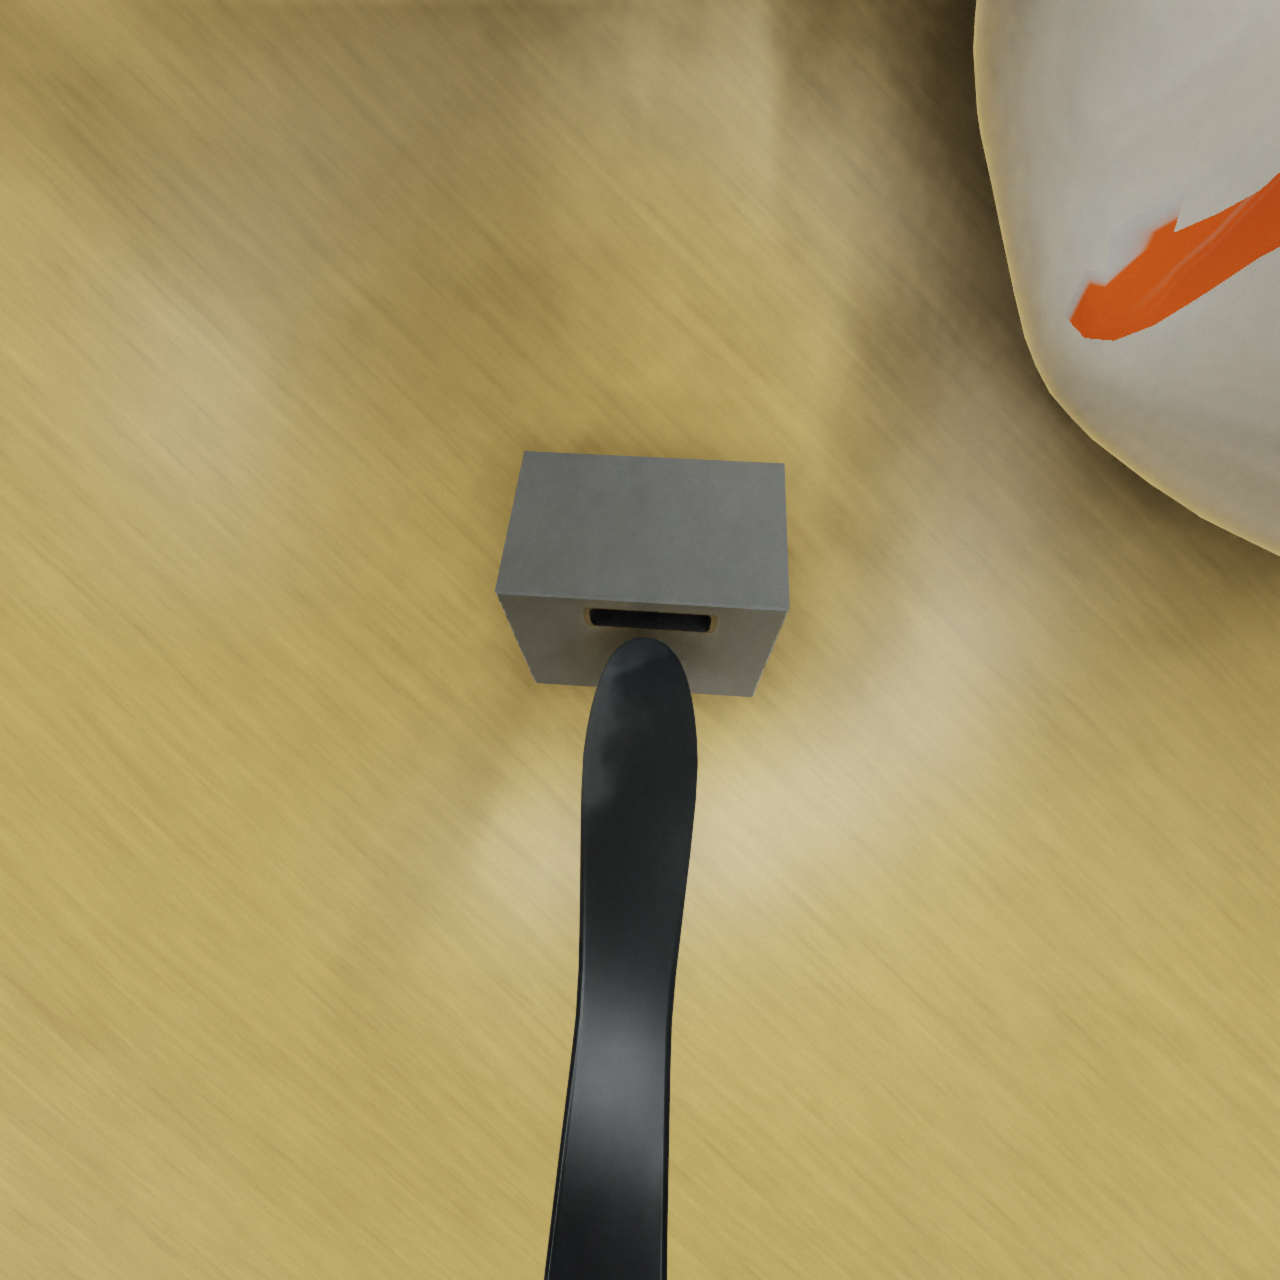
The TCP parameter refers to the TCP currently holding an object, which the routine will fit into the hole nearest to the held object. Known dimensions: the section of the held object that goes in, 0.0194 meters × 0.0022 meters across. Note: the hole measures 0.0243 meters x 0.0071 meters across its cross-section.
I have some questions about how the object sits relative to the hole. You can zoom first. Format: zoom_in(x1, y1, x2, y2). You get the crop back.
zoom_in(380, 520, 910, 1050)
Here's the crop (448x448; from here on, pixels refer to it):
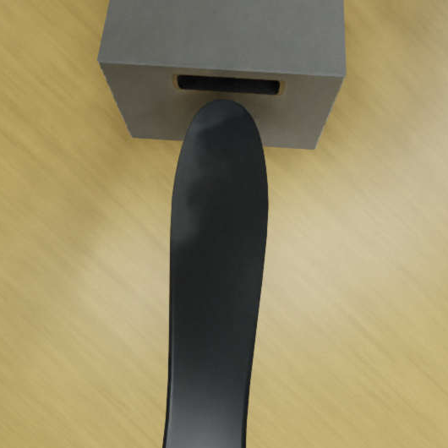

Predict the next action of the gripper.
Swing the object's tail end 7° away from the camera, pivoting on its leading end. Turn it 7° counterclockwise, as seen from its tail end. Then guide it straight in.
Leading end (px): [225, 100]
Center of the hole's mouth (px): [228, 84]
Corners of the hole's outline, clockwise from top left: [176, 74], [280, 80], [278, 94], [178, 88]
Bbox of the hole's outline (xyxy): [176, 74, 280, 94]
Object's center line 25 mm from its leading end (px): [219, 202]
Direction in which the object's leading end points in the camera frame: [0.06, -0.84, 0.55]
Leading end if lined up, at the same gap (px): [226, 101]
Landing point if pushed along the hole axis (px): [227, 83]
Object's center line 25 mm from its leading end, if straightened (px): [217, 206]
